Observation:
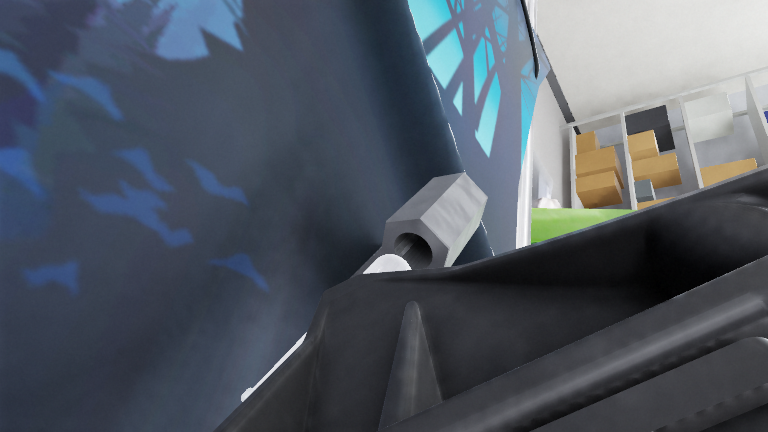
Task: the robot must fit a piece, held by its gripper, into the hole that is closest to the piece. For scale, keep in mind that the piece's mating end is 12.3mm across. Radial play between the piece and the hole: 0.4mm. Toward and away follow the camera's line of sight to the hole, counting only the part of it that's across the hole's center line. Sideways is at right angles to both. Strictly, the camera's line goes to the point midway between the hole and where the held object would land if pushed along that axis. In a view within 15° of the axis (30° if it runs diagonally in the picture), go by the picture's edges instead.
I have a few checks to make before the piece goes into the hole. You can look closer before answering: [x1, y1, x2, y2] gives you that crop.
[370, 190, 470, 290]
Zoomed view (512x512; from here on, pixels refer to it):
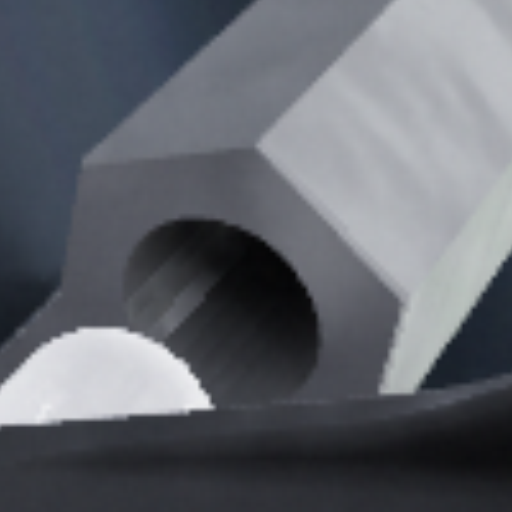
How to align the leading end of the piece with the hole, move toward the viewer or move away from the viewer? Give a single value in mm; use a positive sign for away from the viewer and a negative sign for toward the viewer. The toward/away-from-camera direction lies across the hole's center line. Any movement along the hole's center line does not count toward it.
1
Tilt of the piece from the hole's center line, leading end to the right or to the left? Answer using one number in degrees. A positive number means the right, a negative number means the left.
1
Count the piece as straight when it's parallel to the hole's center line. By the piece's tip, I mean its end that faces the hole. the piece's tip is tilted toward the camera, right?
yes
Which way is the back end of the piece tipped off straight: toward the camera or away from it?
The back end is tipped away from the camera.
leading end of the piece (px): [164, 375]
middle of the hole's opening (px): [219, 314]
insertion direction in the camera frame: [0.48, -0.42, 0.77]
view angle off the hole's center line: 40 degrees
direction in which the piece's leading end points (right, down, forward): [0.59, -0.57, 0.58]
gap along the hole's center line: 8 mm
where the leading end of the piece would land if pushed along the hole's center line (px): [227, 303]
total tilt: 15 degrees
